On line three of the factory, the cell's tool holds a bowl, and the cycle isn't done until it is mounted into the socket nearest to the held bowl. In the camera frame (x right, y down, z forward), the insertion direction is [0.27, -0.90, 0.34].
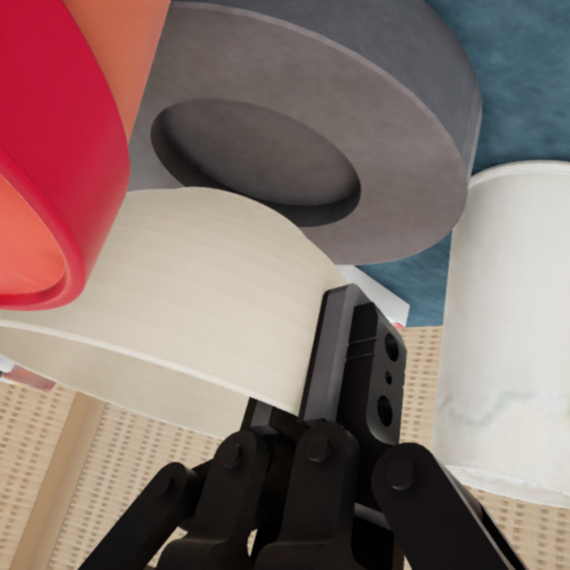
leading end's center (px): [235, 231]
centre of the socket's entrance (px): [254, 172]
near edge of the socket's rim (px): [275, 110]
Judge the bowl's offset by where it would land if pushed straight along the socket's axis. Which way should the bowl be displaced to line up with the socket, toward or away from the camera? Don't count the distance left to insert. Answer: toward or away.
away
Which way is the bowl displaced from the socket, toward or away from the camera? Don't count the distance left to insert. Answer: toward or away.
toward
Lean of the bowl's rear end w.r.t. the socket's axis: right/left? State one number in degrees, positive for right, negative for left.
-1
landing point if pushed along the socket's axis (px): [263, 149]
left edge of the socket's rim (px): [150, 134]
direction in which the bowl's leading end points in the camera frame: [0.28, -0.89, 0.35]
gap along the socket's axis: 32.4 mm
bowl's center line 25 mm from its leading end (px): [210, 300]
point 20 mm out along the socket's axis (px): [238, 218]
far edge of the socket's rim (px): [239, 215]
